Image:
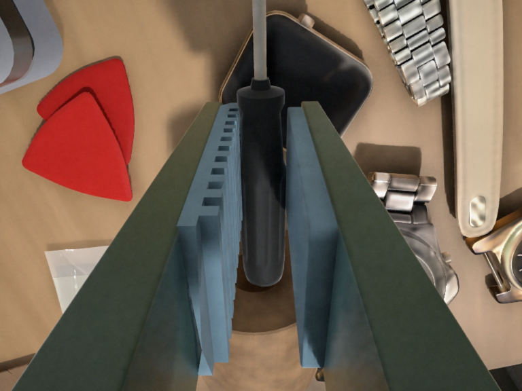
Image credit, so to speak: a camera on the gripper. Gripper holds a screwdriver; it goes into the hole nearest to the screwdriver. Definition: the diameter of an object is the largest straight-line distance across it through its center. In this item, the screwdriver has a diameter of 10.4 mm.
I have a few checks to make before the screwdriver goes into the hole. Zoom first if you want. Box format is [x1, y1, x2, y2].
[150, 160, 370, 380]
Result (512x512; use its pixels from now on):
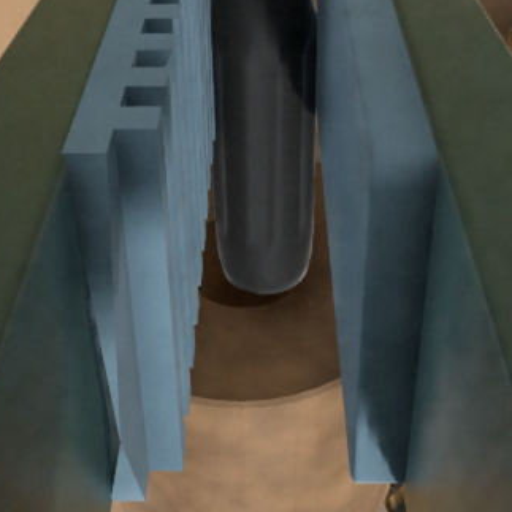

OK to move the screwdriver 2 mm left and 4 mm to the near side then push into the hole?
No. That move goes the wrong way. Tilt the screwdriver's tail end 4° to the near side, pivoting on its leading end. Move the screwdriver 2 mm left and 4 mm to the far side. Then slide it straight in.
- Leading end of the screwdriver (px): [265, 270]
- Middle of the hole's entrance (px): [245, 257]
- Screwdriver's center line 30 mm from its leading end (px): [260, 29]
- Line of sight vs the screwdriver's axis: 47°
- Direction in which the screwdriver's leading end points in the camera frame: [0.02, 0.85, 0.52]
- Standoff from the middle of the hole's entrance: 3 mm
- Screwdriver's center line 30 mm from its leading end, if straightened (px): [260, 40]
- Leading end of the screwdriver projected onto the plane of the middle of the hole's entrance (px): [265, 286]
